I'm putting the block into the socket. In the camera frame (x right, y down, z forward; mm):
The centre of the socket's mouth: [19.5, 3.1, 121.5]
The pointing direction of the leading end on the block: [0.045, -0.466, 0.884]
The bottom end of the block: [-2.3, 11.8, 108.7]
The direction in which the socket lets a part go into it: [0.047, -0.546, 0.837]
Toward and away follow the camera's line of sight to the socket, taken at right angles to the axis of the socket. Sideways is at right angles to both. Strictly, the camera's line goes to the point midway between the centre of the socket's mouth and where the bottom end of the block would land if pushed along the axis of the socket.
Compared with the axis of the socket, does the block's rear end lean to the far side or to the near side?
near side
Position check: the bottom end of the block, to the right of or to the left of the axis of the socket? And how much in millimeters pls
left, 21.0 mm
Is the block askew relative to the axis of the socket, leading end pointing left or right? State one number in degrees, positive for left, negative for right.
0
